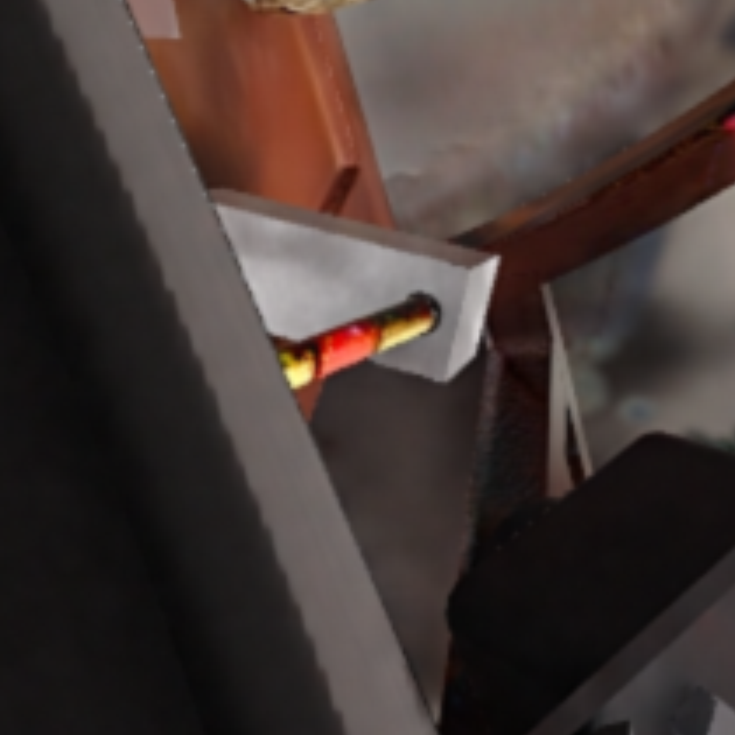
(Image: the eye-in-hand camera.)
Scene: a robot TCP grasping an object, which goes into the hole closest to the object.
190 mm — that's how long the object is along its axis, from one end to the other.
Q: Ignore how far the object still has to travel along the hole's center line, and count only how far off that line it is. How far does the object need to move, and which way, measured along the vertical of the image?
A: 2.1 mm toward the bottom
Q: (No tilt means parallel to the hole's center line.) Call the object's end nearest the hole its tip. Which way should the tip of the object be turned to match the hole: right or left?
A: Left
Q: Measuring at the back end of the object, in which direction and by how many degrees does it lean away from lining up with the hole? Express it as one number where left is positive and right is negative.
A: +21°
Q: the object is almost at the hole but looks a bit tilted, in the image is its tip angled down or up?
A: its tip is angled up.
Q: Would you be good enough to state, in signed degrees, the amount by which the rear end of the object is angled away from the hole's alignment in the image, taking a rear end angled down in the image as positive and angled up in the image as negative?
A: +7°
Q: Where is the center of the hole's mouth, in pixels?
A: (419, 313)
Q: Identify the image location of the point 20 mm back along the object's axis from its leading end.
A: (363, 337)
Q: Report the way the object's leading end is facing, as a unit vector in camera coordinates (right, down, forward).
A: [0.61, -0.21, 0.76]
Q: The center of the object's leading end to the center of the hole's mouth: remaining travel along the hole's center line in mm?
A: Hard to tell when looking along the axis: roughly 0 to 19 mm. A side view would settle it.
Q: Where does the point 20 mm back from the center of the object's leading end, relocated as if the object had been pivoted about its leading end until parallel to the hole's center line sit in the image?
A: (398, 325)
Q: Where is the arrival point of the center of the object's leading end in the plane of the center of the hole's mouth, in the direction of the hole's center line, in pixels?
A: (437, 304)
